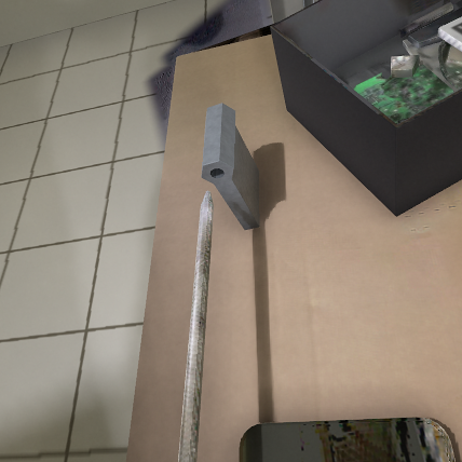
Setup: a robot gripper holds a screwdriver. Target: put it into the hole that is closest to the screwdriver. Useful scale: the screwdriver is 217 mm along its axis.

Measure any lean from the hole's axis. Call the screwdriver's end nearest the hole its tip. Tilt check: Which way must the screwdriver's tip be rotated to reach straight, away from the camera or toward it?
The tip must be rotated 3° toward the camera.
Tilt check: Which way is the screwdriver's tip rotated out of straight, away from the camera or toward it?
The tip is rotated 3° away from the camera.
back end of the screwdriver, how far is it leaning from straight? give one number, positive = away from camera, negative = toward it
-3°
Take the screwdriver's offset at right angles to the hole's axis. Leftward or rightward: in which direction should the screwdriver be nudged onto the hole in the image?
Rightward
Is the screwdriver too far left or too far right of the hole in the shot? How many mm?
Left, 3.4 mm
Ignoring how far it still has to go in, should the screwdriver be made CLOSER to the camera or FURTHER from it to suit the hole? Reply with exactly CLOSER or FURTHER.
CLOSER
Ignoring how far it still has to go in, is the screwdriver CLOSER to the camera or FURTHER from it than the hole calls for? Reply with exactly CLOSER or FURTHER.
FURTHER
